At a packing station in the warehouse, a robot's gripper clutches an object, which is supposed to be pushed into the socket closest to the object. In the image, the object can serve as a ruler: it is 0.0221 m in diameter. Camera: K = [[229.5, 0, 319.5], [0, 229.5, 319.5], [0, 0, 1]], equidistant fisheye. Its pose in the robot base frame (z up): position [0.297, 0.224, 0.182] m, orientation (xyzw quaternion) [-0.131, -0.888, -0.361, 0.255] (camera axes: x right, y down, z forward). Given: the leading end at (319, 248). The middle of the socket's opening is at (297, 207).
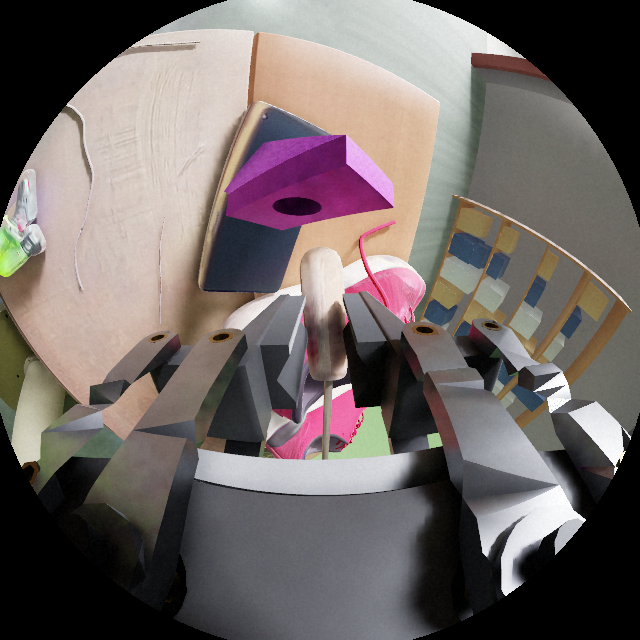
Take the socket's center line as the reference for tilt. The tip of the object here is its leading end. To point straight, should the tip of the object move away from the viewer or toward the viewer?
toward

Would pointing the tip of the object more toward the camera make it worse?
No

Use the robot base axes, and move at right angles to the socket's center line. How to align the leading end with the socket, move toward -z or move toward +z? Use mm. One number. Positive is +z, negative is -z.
-9.2

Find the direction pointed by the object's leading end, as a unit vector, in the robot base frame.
[-0.35, -0.72, -0.60]

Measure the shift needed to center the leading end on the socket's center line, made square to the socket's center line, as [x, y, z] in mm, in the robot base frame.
[10.1, 0.5, -9.2]

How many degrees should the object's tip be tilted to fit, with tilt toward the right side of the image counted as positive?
6°

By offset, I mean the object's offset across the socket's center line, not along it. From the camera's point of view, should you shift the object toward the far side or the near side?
The far side

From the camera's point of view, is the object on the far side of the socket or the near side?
The near side

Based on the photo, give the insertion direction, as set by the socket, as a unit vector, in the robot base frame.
[-0.41, -0.77, -0.49]

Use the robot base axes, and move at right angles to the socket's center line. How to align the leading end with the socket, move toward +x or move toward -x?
+x

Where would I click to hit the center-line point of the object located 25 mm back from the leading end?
(323, 295)

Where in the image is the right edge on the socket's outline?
(322, 208)

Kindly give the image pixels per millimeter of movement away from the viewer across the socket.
0.7

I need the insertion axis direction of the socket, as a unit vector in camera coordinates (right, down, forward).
[0.04, -0.99, -0.10]

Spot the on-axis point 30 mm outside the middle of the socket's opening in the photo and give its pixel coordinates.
(294, 258)

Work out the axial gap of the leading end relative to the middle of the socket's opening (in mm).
24.7 mm

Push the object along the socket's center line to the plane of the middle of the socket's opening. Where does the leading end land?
(321, 206)

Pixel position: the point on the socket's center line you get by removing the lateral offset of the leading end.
(294, 249)
